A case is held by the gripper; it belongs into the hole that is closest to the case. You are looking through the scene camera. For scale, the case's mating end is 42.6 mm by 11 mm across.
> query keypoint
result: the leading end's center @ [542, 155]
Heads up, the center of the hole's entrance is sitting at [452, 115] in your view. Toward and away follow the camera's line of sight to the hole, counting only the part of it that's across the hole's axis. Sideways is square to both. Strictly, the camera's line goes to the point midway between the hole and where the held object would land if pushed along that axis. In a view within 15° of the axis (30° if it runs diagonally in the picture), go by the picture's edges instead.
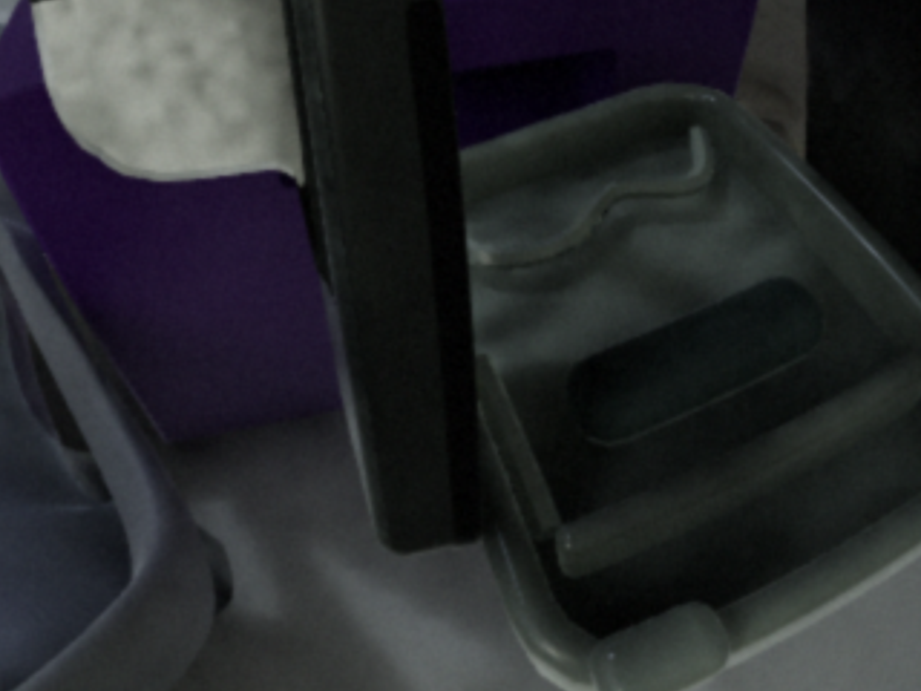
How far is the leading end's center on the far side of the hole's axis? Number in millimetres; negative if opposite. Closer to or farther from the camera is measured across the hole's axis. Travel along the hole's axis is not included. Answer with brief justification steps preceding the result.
Leading end at [542, 155], hole at [452, 115]
Gap along the axis ≈ 8.6 mm
Pushed straight in, it lands at [516, 114]
Its miss has a component of 30.9 px to the far side
Scale that way ≈ 6.27 px/mm
Offset = 30.9 / 6.27 = 4.9 mm
Final answer: 4.9
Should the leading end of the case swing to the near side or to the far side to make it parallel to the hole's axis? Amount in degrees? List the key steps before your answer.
If it were straight, the case would be seen about 45° from end-on
It's seen about 42° from end-on
Its rear end leans 45 - 42 = 3° to the near side, so its leading end points to the far side
Final answer: near side, 3 degrees
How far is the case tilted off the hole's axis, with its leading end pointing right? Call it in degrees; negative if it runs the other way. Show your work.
Leading end at [542, 155]
50 mm back along its center line: [785, 542]
If it were straight, that would be at [762, 563]
The difference has a component of 26.5 px right
At about 13.25 px/mm, that's 26.5 / 13.25 = 2.0 mm
Its rear end leans asin(2.0 / 50) = 2° that way, so its leading end points left
Final answer: -2
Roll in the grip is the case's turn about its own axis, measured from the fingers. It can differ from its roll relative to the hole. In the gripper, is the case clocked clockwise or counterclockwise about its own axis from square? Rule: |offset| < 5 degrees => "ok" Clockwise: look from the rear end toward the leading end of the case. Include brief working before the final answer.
Across its leading end, its midline runs from [406, 205] to [666, 110]
Square in the fingers, that would run from [401, 183] to [665, 132]
So it's rolled about 11° counterclockwise
Final answer: counterclockwise
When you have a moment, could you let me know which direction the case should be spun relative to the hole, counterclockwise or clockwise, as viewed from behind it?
Clockwise
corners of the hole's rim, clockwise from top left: [262, 108], [619, 47], [608, 126], [281, 189]
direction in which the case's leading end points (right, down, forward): [-0.20, -0.63, 0.75]
